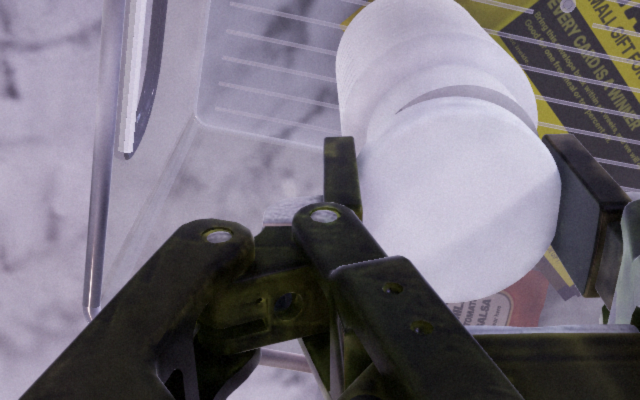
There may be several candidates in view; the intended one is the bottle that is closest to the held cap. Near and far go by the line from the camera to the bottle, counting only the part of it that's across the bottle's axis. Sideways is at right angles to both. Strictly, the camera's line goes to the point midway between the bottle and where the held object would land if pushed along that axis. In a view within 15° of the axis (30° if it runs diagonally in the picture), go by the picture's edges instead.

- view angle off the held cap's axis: 25 deg
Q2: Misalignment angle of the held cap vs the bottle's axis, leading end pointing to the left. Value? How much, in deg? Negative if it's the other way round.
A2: +1
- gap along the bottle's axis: 6 mm
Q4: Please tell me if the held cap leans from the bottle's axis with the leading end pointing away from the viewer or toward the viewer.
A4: away
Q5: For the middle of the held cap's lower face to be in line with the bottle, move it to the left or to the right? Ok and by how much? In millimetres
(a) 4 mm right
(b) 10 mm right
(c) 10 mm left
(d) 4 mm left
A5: a
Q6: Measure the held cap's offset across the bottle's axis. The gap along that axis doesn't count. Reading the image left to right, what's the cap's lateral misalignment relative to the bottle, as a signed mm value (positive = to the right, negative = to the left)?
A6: -4 mm
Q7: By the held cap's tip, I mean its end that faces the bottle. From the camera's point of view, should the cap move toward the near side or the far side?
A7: Toward the near side.
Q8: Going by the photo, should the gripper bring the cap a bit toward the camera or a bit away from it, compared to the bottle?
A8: A bit toward the camera, 2 mm.
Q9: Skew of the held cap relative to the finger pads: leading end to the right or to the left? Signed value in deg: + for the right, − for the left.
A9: 0
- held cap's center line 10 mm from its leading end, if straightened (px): x=455, y=213
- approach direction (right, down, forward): [-0.01, -0.45, 0.90]
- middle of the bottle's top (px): x=456, y=166
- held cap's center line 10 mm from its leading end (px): x=455, y=210
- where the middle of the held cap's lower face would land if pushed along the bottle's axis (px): x=443, y=181
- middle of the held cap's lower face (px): x=447, y=193
